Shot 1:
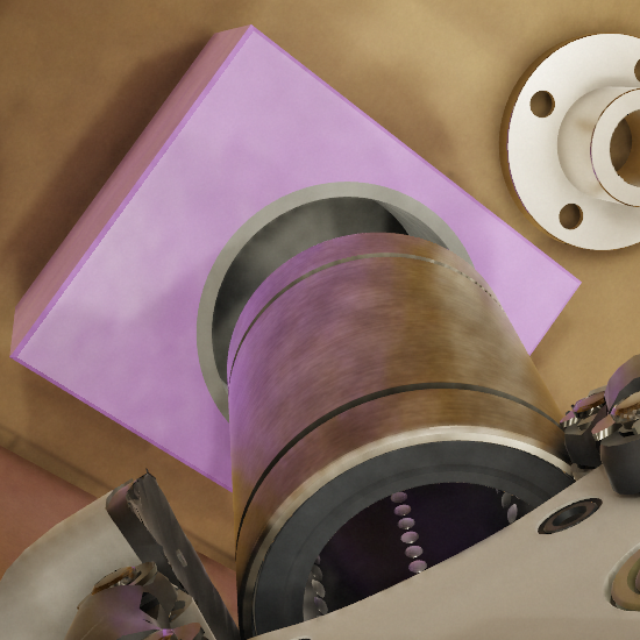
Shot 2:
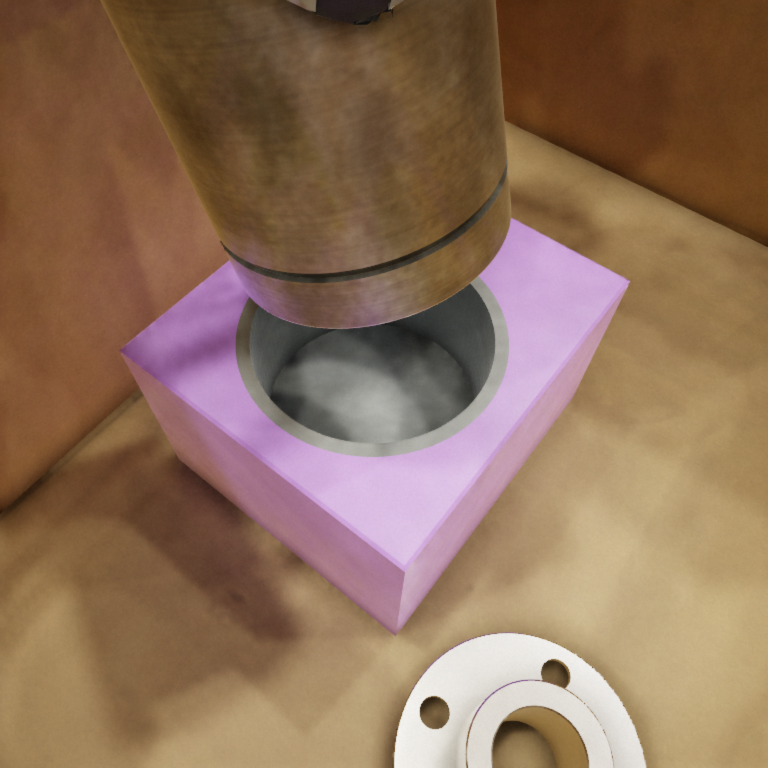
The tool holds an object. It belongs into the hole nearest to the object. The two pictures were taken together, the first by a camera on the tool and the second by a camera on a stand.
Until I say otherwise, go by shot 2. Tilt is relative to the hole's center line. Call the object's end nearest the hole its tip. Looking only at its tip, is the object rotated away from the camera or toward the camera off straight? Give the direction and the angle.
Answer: Toward the camera, 7°

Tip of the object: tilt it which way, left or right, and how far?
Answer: 13° to the left

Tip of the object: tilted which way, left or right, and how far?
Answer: 13° to the right

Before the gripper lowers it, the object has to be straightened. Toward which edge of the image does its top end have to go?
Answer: Right

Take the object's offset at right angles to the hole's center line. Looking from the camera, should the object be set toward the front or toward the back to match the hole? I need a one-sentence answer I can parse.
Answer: It should be set toward the front.

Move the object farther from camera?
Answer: No
